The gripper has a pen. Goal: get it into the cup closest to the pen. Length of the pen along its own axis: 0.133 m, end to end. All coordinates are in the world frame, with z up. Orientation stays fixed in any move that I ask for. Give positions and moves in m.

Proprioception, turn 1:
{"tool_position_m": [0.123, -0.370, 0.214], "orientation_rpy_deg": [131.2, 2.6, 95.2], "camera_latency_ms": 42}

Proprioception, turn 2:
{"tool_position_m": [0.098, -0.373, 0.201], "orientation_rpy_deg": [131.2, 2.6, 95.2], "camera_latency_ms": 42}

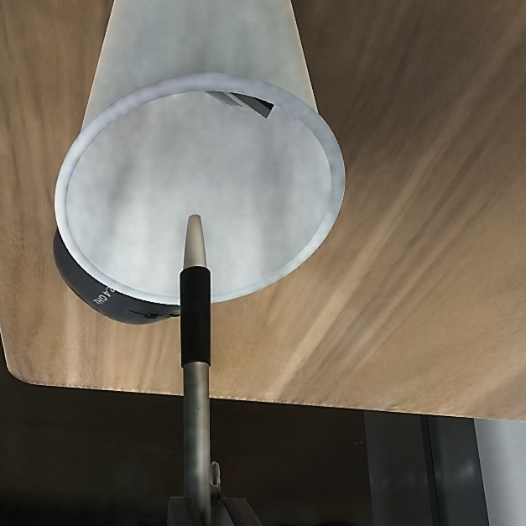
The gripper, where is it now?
[0.098, -0.373, 0.201]
